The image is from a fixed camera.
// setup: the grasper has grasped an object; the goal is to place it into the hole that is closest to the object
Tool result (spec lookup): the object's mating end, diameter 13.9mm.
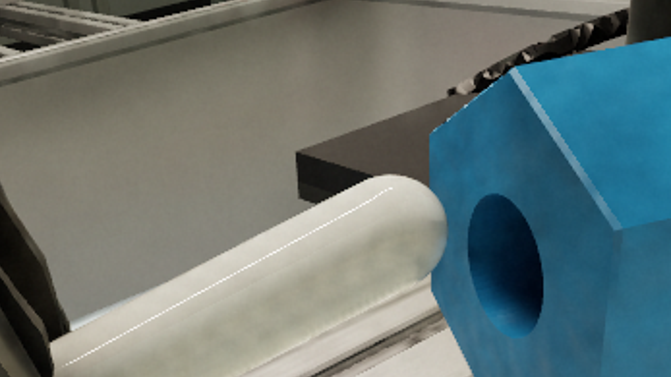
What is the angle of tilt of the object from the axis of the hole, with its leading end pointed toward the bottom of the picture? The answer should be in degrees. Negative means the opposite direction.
-15
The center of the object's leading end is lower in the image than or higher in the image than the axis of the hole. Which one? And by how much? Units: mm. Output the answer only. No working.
higher, 8.4 mm
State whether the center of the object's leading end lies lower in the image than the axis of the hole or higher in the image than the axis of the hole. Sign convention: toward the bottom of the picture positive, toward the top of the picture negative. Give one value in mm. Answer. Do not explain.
-8.4
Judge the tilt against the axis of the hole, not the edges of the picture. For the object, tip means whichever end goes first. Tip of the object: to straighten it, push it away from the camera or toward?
Away
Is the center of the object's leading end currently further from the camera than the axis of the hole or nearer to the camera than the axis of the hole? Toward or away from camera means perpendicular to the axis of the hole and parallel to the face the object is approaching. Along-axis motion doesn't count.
nearer
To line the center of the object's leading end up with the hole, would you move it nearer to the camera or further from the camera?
further
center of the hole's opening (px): (502, 266)
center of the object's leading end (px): (441, 205)
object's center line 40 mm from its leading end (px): (138, 362)
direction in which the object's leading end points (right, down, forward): [0.88, -0.45, -0.17]
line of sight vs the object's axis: 82°
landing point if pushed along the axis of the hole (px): (493, 194)
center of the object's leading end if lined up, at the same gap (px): (452, 278)
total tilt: 23°
